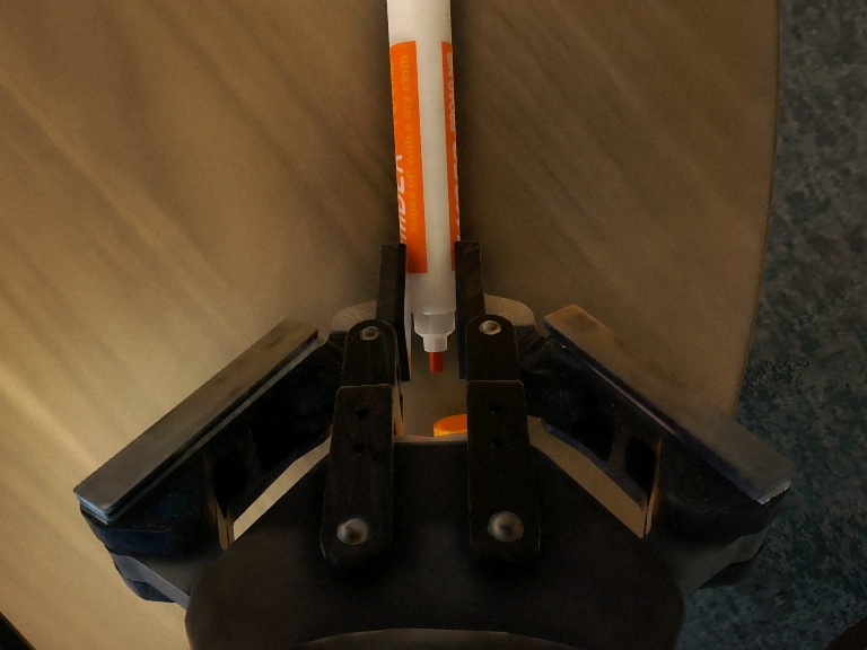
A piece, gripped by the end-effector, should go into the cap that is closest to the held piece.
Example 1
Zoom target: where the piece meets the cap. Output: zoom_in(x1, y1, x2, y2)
zoom_in(350, 270, 580, 500)
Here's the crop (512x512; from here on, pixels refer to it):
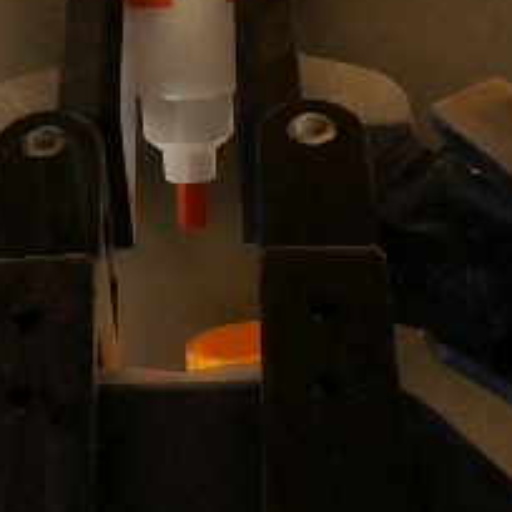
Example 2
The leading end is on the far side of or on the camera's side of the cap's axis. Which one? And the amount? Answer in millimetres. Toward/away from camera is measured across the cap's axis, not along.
camera's side, 2 mm
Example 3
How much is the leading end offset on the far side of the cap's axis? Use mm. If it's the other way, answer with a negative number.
-2
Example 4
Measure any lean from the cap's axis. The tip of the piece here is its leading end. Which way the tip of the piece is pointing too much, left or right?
It points too much to the left.
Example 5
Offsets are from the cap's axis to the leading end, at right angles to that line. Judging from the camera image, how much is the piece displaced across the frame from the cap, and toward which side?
5 mm toward the left
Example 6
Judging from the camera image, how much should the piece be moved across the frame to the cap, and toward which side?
5 mm toward the right
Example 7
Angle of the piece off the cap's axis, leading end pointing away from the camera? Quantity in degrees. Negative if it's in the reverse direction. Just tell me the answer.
0
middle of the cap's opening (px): [241, 340]
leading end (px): [193, 227]
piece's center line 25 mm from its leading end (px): [184, 46]
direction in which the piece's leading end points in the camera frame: [0.05, 0.98, 0.18]
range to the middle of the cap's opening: 21.4 cm
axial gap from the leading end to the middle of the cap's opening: 18 mm
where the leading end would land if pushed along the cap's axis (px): [209, 349]
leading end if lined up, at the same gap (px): [225, 219]
